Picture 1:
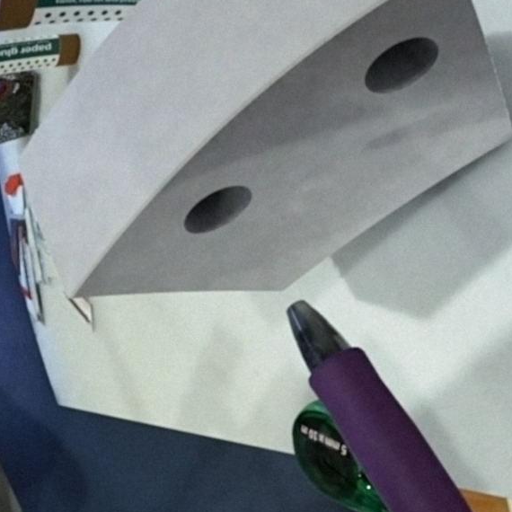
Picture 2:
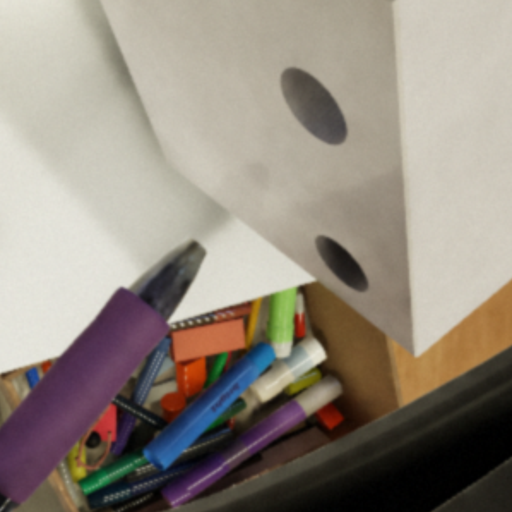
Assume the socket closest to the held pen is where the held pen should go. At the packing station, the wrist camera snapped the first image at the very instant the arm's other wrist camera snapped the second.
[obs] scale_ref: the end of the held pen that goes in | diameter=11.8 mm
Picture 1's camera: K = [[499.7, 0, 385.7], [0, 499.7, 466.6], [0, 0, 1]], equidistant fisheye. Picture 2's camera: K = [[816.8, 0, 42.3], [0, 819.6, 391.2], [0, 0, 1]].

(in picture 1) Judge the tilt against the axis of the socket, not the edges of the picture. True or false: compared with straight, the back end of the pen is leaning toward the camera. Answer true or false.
true

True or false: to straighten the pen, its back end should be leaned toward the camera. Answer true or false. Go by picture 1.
false

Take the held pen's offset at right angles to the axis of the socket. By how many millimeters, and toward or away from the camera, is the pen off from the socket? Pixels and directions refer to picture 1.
4.6 mm toward the camera.

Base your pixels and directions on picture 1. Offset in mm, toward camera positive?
4.6 mm

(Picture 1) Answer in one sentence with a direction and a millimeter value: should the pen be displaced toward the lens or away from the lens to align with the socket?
It should be displaced 4.6 mm away from the lens.

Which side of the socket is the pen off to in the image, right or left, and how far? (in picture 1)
Right, 3.7 mm
